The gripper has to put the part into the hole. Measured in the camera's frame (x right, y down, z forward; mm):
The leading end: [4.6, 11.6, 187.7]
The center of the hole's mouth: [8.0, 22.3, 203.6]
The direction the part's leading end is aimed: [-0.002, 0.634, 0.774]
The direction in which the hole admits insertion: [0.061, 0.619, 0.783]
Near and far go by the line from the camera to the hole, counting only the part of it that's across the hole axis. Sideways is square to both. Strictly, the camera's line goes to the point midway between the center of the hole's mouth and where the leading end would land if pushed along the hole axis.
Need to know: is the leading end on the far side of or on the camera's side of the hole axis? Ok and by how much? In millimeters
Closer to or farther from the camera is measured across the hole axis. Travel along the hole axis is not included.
camera's side, 1 mm
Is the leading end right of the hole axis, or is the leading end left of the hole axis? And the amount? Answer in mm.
left, 2 mm
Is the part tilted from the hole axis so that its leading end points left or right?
left
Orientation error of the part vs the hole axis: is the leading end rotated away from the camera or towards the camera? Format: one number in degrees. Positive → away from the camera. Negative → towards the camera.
-1
